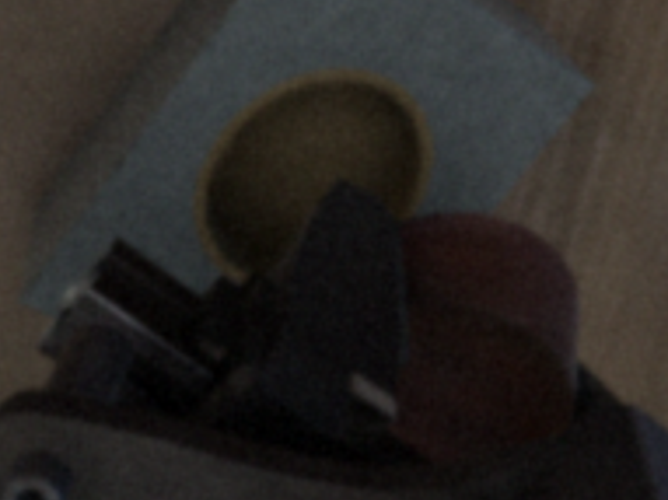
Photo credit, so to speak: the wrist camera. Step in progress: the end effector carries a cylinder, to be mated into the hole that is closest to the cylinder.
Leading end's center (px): [450, 310]
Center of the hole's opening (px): [314, 184]
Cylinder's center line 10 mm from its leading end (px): [440, 362]
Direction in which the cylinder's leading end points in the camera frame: [0.21, -0.49, 0.85]
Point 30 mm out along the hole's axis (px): [343, 284]
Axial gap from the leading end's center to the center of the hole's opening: 37.6 mm
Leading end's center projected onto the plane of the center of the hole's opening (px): [397, 182]
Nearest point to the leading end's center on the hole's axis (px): [351, 315]
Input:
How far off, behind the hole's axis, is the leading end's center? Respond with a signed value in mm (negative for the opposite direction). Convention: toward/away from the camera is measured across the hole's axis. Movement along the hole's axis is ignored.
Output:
5.4
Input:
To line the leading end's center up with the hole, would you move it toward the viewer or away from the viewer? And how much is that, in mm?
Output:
Toward, 5.4 mm
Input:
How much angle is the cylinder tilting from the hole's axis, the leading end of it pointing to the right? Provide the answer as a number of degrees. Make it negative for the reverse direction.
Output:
24.1
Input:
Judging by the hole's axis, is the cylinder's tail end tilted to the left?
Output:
Yes
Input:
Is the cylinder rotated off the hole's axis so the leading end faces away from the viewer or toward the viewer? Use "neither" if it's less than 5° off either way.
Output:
neither
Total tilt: 24.2°
